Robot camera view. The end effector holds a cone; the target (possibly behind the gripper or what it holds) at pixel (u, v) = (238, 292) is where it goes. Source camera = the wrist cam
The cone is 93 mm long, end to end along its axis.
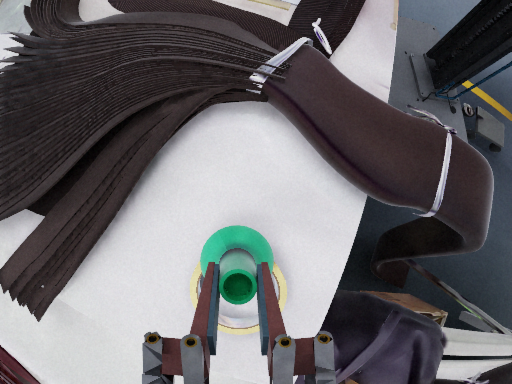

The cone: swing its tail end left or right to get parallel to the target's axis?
Left
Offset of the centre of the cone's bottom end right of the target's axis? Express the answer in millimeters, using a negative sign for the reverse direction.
-0.5
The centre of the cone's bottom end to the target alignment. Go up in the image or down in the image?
Down
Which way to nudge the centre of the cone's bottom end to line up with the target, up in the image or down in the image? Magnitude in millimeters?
Down, 32.2 mm
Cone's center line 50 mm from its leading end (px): x=237, y=273
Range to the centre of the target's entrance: 26.6 cm
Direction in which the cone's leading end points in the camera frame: [-0.08, 0.07, 0.99]
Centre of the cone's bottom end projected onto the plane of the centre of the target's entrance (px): x=237, y=260
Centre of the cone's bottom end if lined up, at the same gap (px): x=237, y=293
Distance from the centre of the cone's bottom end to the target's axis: 32.2 mm
